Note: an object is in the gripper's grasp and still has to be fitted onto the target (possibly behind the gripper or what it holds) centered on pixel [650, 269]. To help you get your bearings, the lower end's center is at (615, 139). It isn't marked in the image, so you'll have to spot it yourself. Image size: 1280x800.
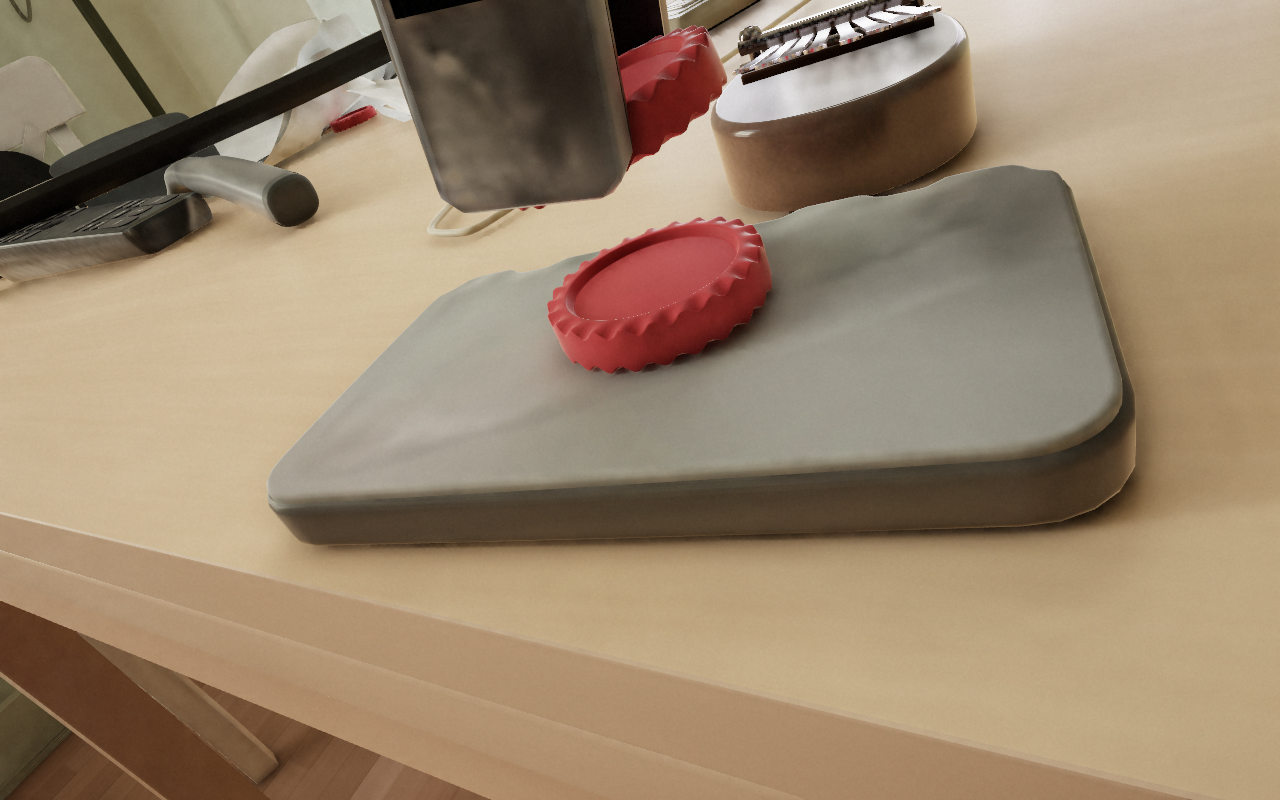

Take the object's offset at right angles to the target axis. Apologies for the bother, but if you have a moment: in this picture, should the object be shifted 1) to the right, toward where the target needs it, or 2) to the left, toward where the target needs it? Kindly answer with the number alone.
2
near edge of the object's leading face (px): (628, 172)
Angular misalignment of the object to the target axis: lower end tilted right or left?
right
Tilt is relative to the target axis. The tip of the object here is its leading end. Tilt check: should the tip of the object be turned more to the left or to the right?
left
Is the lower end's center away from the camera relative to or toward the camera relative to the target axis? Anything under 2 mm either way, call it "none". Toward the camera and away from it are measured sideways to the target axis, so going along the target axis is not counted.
none
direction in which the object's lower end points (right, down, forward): [0.47, 0.72, 0.51]
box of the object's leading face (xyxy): [510, 71, 728, 212]
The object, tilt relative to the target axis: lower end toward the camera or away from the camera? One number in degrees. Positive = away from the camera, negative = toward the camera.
0
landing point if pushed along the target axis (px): (660, 263)
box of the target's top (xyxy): [546, 214, 761, 333]
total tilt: 9°
